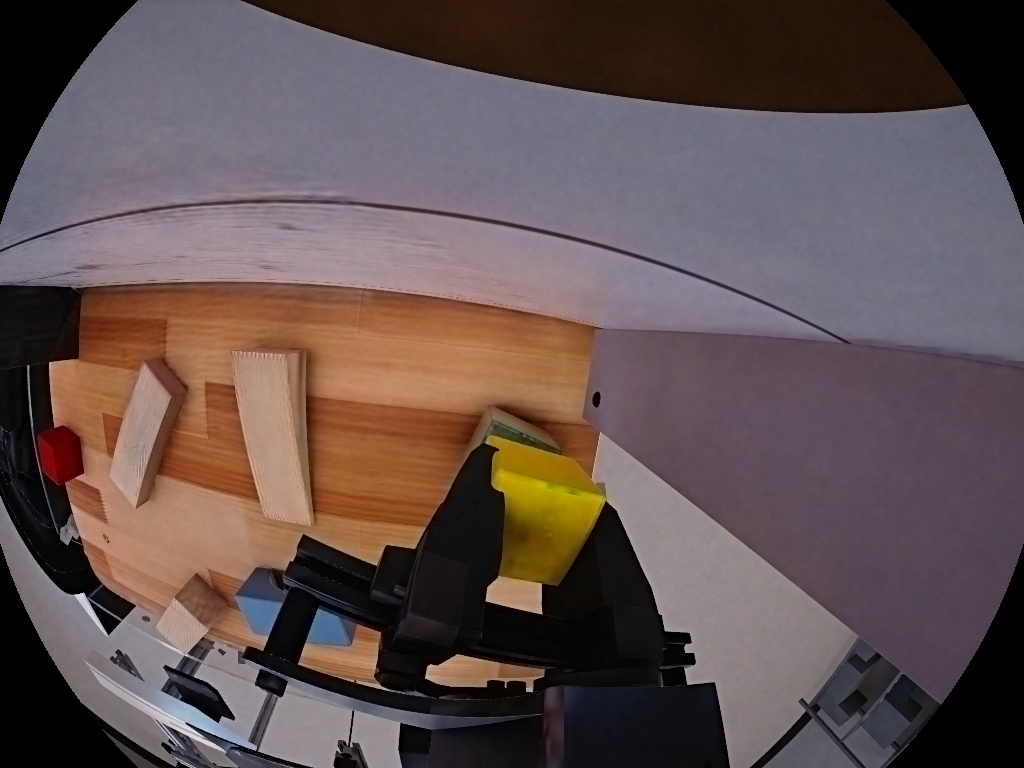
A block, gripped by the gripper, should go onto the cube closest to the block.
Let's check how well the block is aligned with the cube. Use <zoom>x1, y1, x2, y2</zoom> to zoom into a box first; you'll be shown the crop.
<zoom>370, 330, 580, 540</zoom>
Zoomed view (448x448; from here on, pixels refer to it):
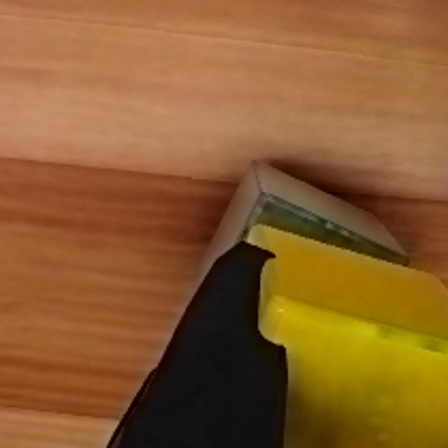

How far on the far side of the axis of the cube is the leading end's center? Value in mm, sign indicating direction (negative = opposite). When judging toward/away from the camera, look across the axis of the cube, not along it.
-4

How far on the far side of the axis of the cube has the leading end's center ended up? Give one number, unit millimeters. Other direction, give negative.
-4

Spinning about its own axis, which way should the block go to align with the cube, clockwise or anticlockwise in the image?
It should go clockwise.

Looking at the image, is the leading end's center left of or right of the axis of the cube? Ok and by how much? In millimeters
0 mm
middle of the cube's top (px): (303, 299)
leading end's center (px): (315, 337)
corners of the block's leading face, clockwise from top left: (252, 219), (439, 273), (370, 438), (191, 396)
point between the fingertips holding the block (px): (334, 357)
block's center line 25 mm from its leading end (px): (346, 424)
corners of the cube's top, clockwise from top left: (262, 190), (415, 259), (339, 395), (190, 336)
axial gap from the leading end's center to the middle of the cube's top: 24 mm
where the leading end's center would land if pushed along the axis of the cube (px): (295, 280)
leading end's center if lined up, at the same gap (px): (324, 358)
